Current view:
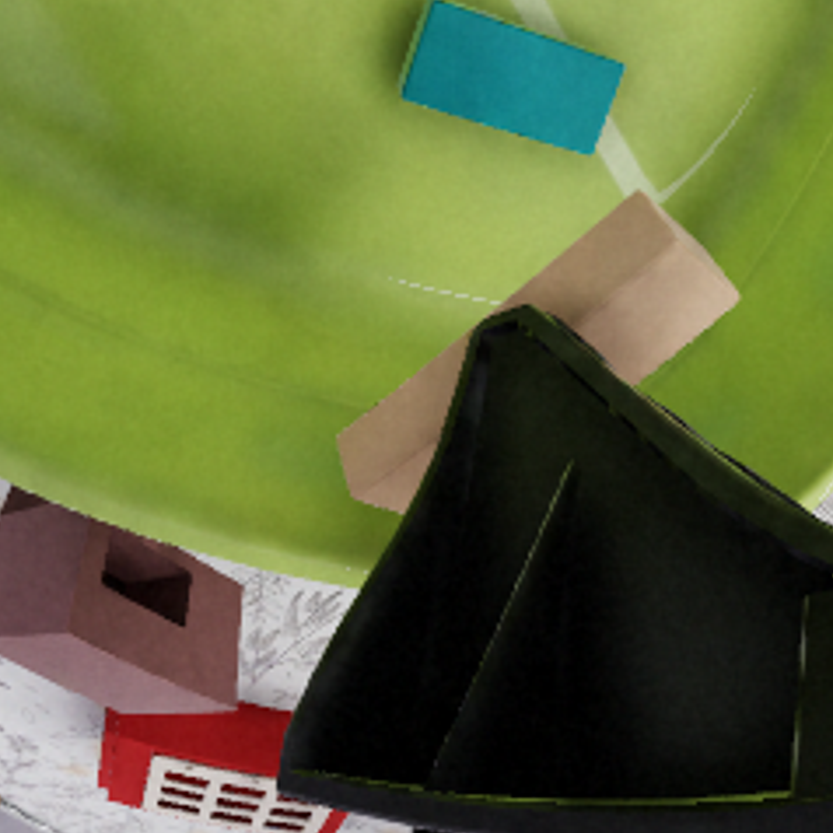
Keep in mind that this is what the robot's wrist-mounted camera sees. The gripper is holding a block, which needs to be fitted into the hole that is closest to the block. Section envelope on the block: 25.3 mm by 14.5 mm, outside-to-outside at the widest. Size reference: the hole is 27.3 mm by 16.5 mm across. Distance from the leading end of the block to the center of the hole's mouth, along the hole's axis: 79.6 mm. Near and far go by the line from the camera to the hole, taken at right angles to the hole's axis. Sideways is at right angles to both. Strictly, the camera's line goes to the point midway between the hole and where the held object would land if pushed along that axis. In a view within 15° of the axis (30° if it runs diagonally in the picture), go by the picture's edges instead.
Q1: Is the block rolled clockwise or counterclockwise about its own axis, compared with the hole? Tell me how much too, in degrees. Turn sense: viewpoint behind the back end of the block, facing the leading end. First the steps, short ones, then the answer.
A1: Across its leading end, its midline runs from (380, 453) to (399, 514)
Matched to the hole, that would run from (385, 455) to (395, 513)
So it's rolled about 9° counterclockwise
Final answer: 9° counterclockwise
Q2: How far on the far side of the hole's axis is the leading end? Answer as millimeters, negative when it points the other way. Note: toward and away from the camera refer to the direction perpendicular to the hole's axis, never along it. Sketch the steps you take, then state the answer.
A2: Leading end at (389, 483), hole at (148, 578)
Gap along the axis ≈ 79.6 mm
Pushed straight in, it lands at (127, 549)
Its miss has a component of 12.0 px towards the camera
Scale that way ≈ 2.89 px/mm
Offset = 12.0 / 2.89 = 4.2 mm
Final answer: -4.2
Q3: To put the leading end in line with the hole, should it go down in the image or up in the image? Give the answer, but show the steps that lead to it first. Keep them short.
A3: Leading end at (389, 483), hole at (148, 578)
Gap along the axis ≈ 79.6 mm
Pushed straight in, it lands at (127, 549)
Its miss has a component of 32.6 px up in the image
Scale that way ≈ 4.1 px/mm
Offset = 32.6 / 4.1 = 8.0 mm
Final answer: Down
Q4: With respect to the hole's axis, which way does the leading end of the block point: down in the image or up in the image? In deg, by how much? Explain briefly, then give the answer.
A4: Leading end at (389, 483)
50 mm back along its center line: (583, 335)
If it were straight, that would be at (626, 400)
The difference has a component of 74.4 px up in the image
At about 5.61 px/mm, that's 74.4 / 5.61 = 13.3 mm
Its back end leans asin(13.3 / 50) = 15° that way, so its leading end points down in the image
Final answer: 15° down
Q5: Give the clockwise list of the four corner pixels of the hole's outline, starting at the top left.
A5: (112, 523), (192, 572), (185, 629), (100, 583)
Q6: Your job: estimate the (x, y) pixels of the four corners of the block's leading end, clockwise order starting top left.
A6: (332, 435), (424, 468), (444, 526), (349, 500)
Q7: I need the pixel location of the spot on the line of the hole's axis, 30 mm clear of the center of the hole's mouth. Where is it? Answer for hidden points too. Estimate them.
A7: (233, 562)
